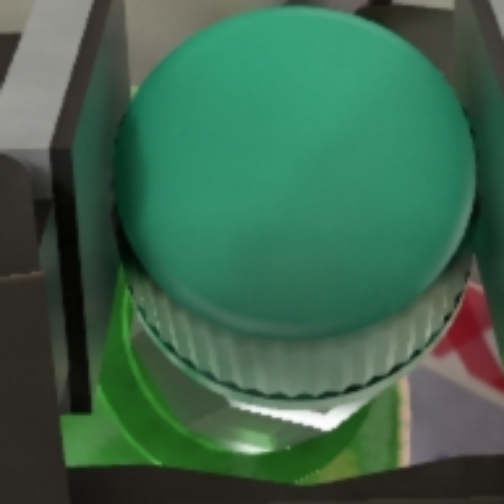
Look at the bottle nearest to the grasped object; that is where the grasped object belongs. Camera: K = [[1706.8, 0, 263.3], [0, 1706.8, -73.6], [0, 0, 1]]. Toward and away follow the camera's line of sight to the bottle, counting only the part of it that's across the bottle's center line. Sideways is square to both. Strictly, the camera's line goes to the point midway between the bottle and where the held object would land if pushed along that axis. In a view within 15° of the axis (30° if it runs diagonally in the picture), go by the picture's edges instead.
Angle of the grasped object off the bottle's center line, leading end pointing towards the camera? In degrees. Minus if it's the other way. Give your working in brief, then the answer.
Leading end at (296, 236)
10 mm back along its center line: (295, 191)
If it were straight, that would be at (344, 206)
The difference has a component of 29.8 px towards the camera
At about 10.27 px/mm, that's 29.8 / 10.27 = 2.9 mm
Its tail end leans asin(2.9 / 10) = 17° that way, so its leading end points away from the camera
=> -17
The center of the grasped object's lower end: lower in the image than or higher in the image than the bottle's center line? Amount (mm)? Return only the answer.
4.5 mm higher
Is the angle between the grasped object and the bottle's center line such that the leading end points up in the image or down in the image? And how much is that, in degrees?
18° down
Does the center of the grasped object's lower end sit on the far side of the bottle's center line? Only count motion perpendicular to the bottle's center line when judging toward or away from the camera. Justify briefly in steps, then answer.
Leading end at (296, 236), bottle at (298, 293)
Gap along the axis ≈ 12.2 mm
Pushed straight on, it lands at (245, 268)
Its miss has a component of 34.5 px towards the camera
Scale that way ≈ 9.34 px/mm
Offset = 34.5 / 9.34 = 3.7 mm
=> No
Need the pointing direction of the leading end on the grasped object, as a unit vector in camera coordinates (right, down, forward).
[0.03, 0.53, 0.85]
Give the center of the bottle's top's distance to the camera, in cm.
16.8 cm
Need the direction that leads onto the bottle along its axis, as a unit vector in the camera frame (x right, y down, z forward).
[-0.39, 0.41, 0.83]
